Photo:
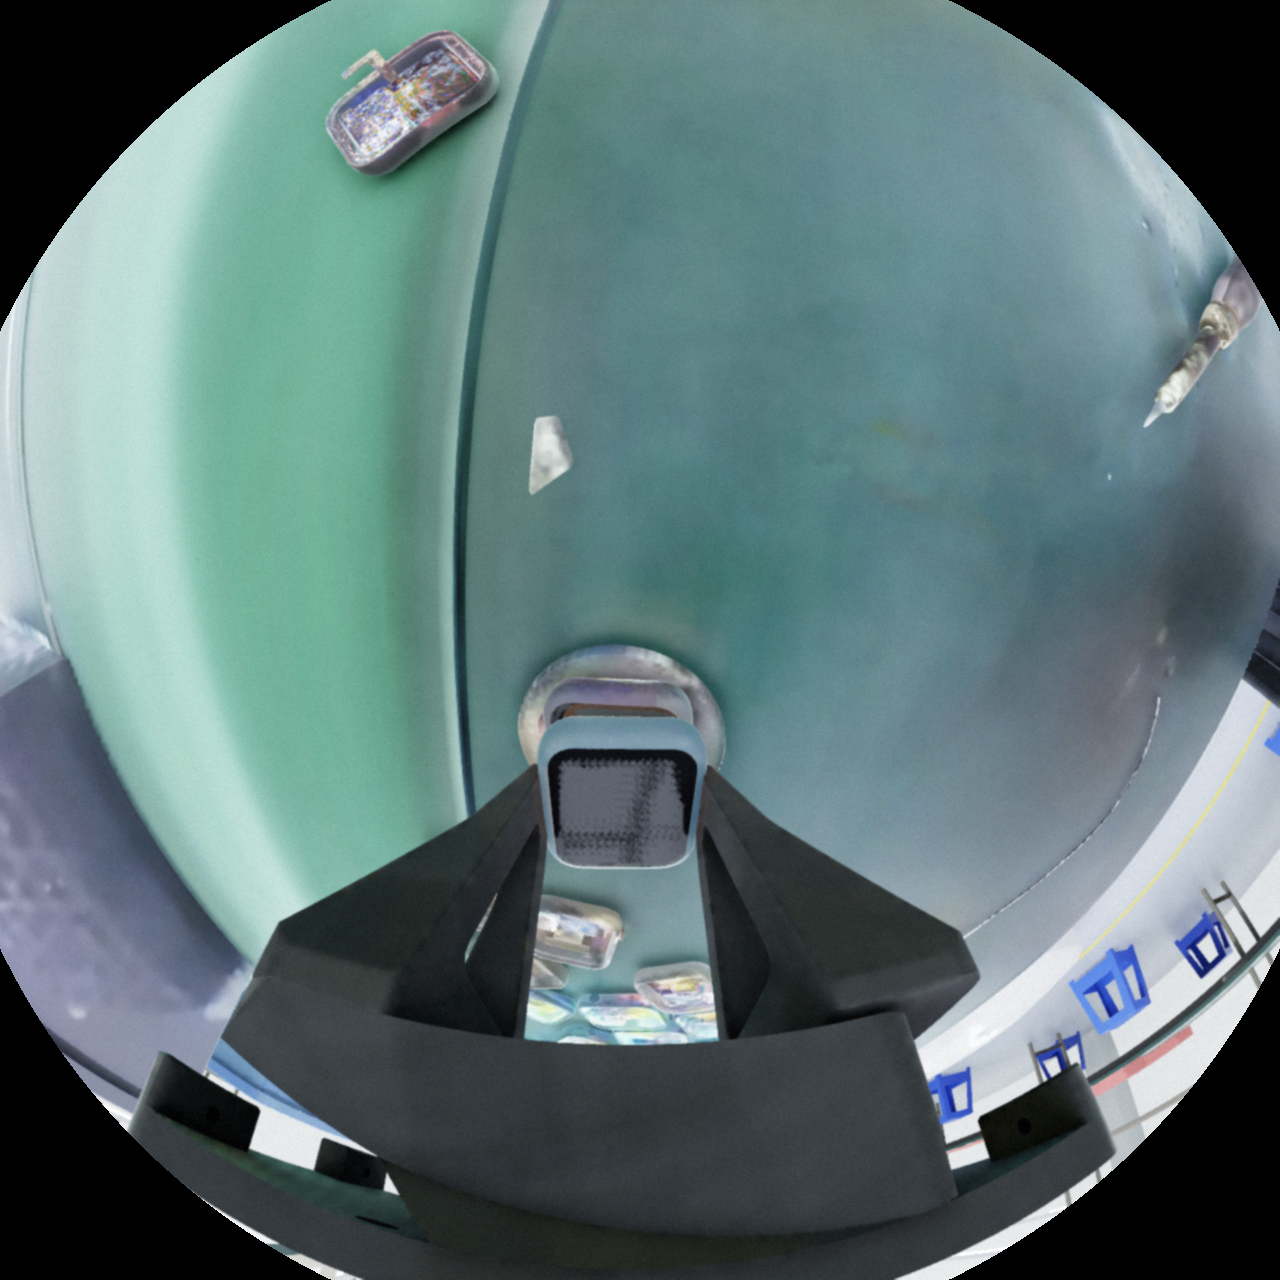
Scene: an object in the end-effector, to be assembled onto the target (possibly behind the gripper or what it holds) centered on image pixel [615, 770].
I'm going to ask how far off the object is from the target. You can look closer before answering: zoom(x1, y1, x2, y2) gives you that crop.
zoom(490, 640, 750, 900)
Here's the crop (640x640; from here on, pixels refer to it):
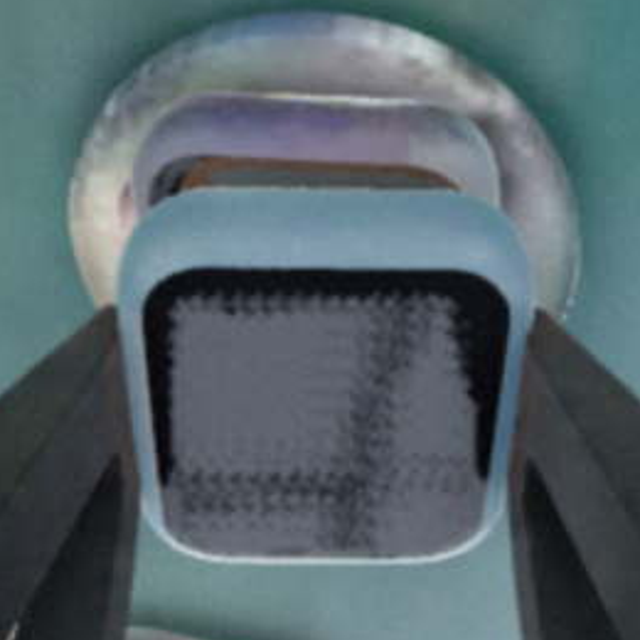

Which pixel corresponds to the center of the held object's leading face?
(323, 366)

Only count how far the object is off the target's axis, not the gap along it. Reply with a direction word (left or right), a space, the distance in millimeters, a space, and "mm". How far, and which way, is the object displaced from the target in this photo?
right 2.2 mm

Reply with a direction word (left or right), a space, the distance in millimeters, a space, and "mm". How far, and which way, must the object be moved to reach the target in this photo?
left 2.2 mm

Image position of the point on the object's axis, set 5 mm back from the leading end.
(323, 401)

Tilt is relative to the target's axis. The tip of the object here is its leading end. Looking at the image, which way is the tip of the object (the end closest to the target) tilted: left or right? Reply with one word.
left

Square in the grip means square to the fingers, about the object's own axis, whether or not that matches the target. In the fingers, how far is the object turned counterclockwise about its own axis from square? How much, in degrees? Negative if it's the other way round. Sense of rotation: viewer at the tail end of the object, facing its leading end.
-1

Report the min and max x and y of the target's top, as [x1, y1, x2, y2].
[139, 151, 480, 458]

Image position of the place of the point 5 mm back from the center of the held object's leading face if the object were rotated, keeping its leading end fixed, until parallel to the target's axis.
(316, 401)

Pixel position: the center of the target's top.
(310, 320)

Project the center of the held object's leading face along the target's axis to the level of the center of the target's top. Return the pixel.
(332, 320)

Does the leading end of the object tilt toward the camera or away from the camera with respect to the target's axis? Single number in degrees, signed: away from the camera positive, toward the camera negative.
1

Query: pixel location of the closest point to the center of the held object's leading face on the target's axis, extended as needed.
(300, 365)

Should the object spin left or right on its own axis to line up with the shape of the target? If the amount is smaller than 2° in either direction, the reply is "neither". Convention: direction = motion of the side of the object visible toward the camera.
Left

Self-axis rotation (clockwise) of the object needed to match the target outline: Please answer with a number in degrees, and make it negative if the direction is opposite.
-3

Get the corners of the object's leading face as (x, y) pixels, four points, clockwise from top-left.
(119, 179), (533, 183), (488, 507), (153, 506)

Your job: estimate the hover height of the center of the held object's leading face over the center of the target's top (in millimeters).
7.0 mm

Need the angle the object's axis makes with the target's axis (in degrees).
8°
